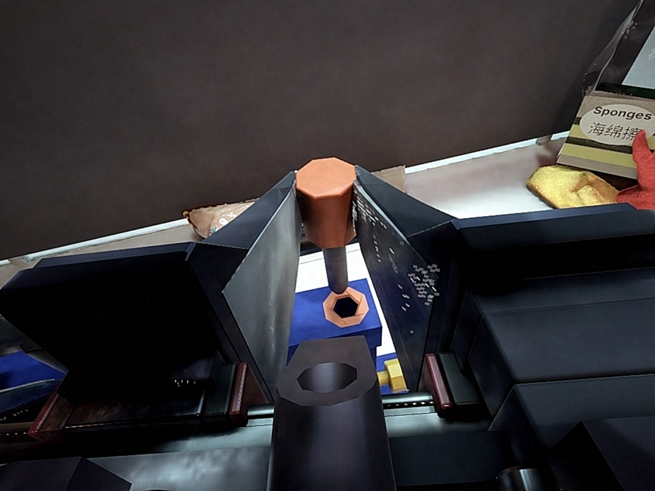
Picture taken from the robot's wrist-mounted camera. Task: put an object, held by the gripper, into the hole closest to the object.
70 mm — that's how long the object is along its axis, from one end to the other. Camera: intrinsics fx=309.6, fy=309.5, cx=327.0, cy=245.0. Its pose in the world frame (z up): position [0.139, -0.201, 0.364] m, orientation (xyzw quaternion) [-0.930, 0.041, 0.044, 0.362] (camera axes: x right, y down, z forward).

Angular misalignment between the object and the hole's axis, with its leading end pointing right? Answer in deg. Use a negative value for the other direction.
-1

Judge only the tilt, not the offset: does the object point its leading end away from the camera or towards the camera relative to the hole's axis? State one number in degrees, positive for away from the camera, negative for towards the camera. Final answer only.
3

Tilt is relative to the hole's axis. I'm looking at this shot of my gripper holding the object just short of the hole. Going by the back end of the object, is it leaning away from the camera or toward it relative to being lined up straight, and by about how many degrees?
Toward the camera, 3°

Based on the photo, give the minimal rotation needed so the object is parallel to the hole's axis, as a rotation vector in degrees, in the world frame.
[-3, -1, 0]

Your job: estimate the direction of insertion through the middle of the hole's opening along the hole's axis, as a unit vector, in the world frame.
[0.00, 0.00, -1.00]

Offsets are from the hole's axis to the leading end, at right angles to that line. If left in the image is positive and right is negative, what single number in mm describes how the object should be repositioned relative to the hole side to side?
-2.0 mm

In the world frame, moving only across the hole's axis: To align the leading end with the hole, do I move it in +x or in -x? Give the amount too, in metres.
+x, 0.0022 m

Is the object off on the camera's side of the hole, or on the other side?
the other side

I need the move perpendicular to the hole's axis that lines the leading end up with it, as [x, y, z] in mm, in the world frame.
[2.2, -4.4, 0.0]
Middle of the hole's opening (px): [345, 306]
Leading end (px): [339, 289]
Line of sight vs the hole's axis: 31°
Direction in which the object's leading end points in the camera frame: [0.09, 0.63, 0.77]

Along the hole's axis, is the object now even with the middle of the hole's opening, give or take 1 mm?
No
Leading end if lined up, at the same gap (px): [344, 296]
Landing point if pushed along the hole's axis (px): [340, 299]
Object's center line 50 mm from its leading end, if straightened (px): [327, 214]
